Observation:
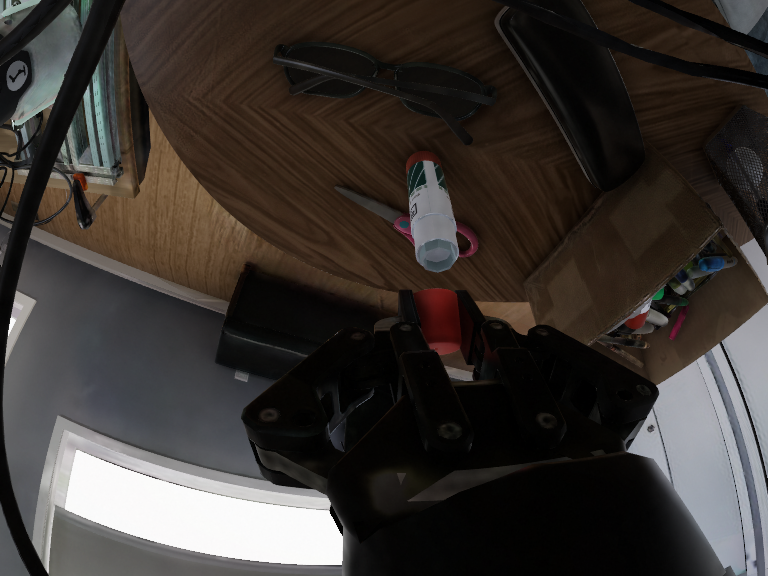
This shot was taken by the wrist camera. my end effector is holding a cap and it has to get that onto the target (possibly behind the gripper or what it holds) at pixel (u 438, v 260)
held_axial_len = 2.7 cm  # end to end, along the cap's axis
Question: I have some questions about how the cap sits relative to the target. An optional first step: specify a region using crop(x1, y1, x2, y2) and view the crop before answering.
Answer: crop(350, 220, 520, 390)
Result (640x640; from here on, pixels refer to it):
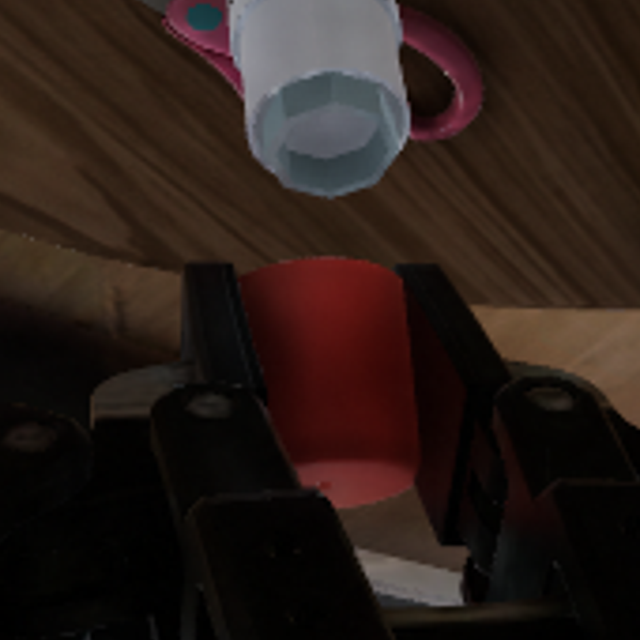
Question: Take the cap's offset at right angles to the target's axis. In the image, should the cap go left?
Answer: No
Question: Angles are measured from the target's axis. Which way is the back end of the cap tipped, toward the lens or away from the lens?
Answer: Away from the lens
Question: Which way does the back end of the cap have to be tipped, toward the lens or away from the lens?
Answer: Toward the lens
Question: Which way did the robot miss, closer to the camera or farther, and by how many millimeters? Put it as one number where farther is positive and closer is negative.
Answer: +9.9 mm
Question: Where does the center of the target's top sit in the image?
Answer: (332, 152)
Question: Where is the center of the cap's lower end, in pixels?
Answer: (310, 299)
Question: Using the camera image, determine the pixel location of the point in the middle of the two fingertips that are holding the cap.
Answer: (307, 330)
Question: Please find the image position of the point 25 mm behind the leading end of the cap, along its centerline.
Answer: (324, 475)
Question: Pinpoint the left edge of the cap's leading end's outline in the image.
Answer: (215, 309)
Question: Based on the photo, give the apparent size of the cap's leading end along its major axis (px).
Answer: 193 px
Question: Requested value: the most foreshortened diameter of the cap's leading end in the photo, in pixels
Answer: 80 px
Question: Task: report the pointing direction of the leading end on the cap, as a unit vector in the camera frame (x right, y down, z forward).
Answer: [-0.02, -0.89, 0.45]
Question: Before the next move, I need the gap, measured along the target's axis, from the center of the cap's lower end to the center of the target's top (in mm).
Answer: 17.7 mm
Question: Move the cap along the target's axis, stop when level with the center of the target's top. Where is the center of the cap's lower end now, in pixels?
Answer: (301, 203)
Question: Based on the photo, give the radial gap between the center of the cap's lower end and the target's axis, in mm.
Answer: 11.2 mm
